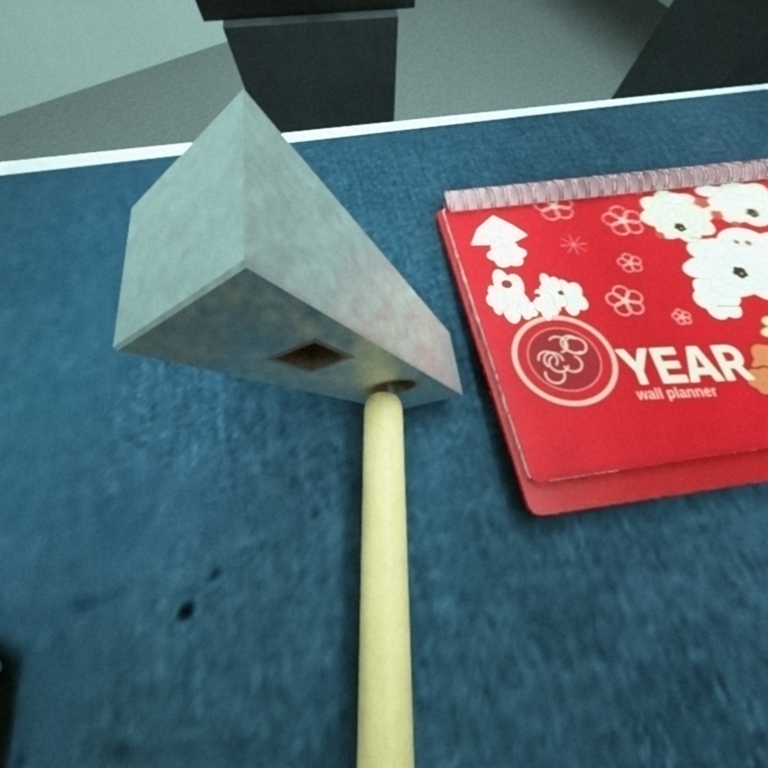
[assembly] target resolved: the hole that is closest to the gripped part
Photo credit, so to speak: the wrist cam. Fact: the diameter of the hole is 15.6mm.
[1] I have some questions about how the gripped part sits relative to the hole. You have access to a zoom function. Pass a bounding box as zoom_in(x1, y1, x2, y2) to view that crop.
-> zoom_in(300, 370, 490, 560)
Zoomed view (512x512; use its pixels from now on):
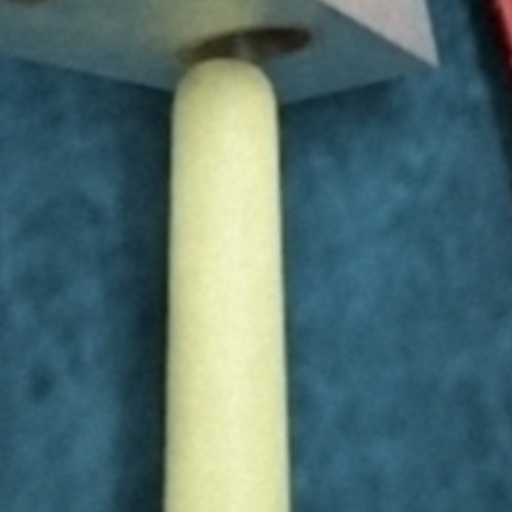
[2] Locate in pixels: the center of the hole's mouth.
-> [251, 46]
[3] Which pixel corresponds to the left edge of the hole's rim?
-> [188, 56]
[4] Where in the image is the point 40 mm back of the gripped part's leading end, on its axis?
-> [226, 392]
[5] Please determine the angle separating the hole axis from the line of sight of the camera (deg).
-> 75°
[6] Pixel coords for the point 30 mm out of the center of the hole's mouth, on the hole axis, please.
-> [289, 298]
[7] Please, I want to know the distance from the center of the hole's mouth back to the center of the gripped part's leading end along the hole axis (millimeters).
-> 0.1 mm
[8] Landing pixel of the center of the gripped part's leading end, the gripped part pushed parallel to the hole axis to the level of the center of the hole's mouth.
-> [224, 61]
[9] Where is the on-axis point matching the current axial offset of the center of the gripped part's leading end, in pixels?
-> [251, 47]
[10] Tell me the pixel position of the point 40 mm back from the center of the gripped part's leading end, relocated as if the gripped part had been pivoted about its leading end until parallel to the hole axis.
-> [270, 389]
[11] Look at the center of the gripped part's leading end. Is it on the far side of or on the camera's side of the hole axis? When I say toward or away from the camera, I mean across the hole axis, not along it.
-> far side
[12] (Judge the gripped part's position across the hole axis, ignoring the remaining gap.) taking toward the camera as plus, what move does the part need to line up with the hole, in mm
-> +5.5 mm
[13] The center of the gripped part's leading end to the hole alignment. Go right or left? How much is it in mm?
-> right, 3.7 mm
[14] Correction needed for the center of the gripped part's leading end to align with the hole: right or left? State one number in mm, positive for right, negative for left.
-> 3.7
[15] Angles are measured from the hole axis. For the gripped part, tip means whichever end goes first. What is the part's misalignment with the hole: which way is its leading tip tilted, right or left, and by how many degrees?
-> Right, 7 degrees
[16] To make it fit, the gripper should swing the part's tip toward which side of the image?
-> Left
